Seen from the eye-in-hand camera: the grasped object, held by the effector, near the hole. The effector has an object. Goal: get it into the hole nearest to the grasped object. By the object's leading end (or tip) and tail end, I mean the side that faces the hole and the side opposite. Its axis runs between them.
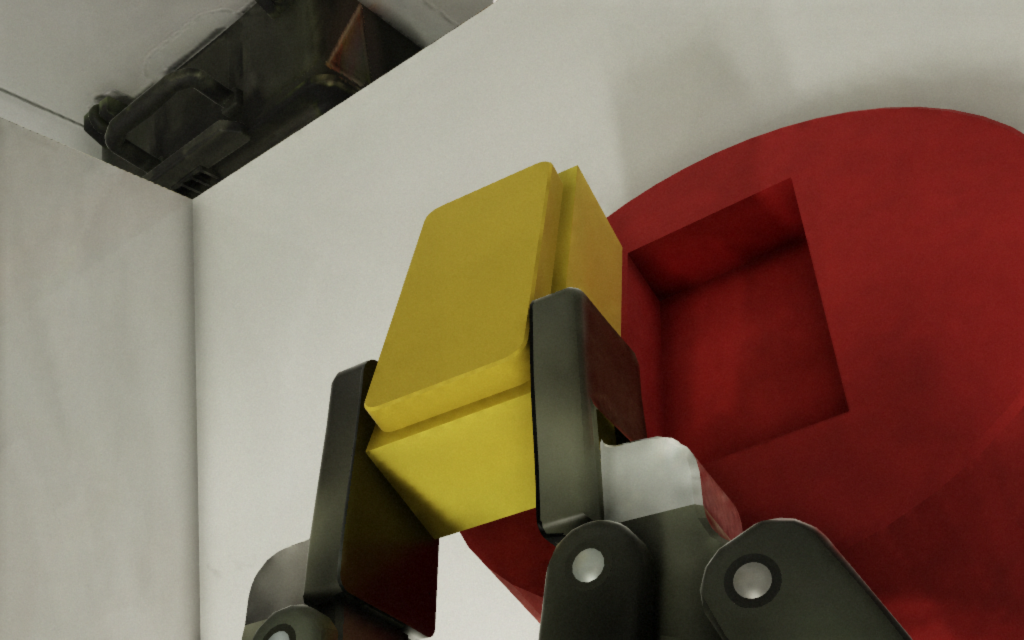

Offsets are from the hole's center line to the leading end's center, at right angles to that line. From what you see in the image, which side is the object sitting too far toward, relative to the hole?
The left

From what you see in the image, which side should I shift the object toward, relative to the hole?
The right

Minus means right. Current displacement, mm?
32 mm

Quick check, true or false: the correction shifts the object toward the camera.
False

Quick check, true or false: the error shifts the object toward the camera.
True

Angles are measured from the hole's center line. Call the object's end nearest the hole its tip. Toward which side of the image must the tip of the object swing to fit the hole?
Right

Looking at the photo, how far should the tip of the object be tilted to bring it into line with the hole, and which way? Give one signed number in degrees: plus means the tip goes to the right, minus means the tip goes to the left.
5°

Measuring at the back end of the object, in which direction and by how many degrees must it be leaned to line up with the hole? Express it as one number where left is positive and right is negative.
+5°
